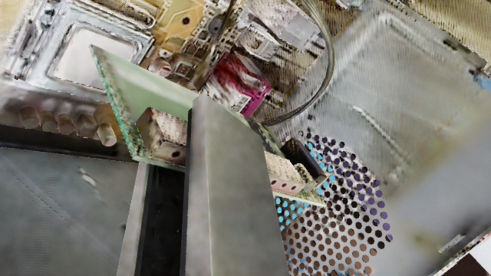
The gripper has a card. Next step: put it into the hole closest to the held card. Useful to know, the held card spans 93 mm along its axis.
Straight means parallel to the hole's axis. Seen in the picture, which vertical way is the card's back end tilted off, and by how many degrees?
Up, 6°

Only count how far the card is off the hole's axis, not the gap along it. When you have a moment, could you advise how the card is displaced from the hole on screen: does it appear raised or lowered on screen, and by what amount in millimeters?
Lowered, 11 mm

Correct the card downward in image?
No

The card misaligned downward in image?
Yes

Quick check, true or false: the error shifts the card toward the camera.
True
